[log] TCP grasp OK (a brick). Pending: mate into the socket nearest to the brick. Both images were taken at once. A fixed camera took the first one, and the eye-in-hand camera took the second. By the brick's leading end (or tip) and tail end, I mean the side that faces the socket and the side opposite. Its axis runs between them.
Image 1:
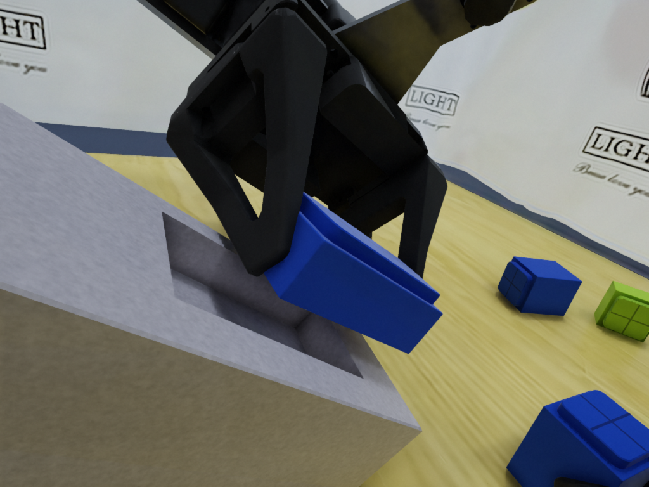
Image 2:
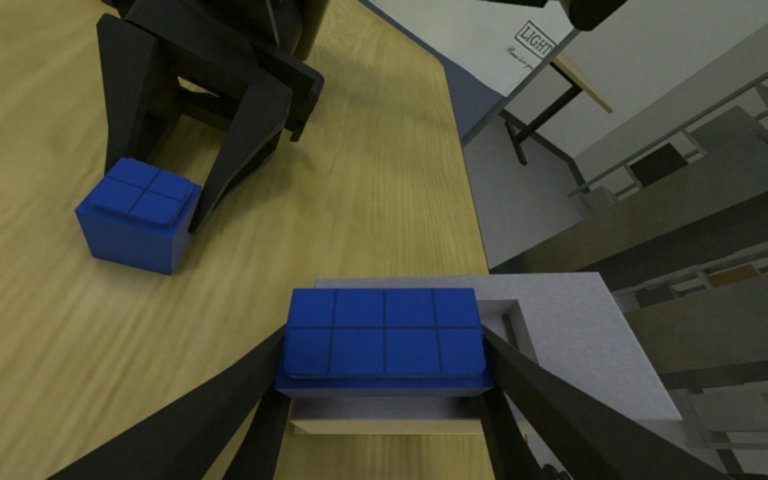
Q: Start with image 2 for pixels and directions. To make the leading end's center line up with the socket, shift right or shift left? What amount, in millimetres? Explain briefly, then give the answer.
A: Leading end at [383, 349], socket at [444, 341]
Gap along the axis ≈ 7.7 mm
Pushed straight in, it lands at [384, 356]
Its miss has a component of 58.4 px left
Scale that way ≈ 2.53 px/mm
Offset = 58.4 / 2.53 = 23.1 mm
=> Right, 23.1 mm
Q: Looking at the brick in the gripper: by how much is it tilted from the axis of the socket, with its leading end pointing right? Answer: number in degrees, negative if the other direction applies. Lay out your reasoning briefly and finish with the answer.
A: Leading end at [383, 349]
20 mm back along its center line: [384, 332]
If it were straight, that would be at [380, 326]
The difference has a component of 4.8 px right
At about 3.1 px/mm, that's 4.8 / 3.1 = 1.5 mm
Its tail end leans asin(1.5 / 20) = 4° that way, so its leading end points left
=> -4
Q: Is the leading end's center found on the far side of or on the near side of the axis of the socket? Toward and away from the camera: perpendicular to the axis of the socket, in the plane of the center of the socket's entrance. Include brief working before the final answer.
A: Image 2: leading end at [383, 349], socket at [444, 341]
Image 1: leading end at [331, 301], socket at [270, 301]
Let g be the gap along the axis, d the offset away from image 2's camera, and s the offset to the right in image 2
s ≈ -23.1 mm
In image 2 it looks -10.2 mm out along the axis: 0.38 g + 0.9 d + 0.22 s = -10.2
In image 1 it looks 14.1 mm out along the axis: 0.94 g - 0.3 d - 0.19 s = 14.1
Solving: g = 7.5 mm, d = -8.9 mm
=> Near side
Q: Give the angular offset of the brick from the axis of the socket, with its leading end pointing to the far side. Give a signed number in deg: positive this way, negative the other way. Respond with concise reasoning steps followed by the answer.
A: Leading end at [383, 349]
20 mm back along its center line: [384, 332]
If it were straight, that would be at [380, 326]
The difference has a component of 4.7 px to the near side
At about 3.01 px/mm, that's 4.7 / 3.01 = 1.6 mm
Its tail end leans asin(1.6 / 20) = 5° that way, so its leading end points to the far side
=> 5
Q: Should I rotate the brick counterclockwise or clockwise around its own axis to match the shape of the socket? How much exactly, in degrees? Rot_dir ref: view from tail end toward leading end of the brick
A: Clockwise, 1°
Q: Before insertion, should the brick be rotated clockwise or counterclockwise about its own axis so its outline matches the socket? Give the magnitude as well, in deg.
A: Clockwise, 1°
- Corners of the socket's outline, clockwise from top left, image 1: [161, 211], [320, 302], [364, 379], [174, 297]
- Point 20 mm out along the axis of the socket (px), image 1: [316, 252]
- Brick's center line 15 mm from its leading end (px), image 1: [358, 266]
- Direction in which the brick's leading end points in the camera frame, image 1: [-0.61, 0.78, 0.13]
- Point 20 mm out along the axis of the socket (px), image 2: [450, 319]
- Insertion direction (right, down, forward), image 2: [0.05, 0.65, 0.76]
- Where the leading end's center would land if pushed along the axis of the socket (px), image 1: [315, 316]
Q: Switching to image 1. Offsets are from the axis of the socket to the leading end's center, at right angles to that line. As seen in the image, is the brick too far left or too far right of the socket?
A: Too far right
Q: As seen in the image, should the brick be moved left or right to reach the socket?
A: Left
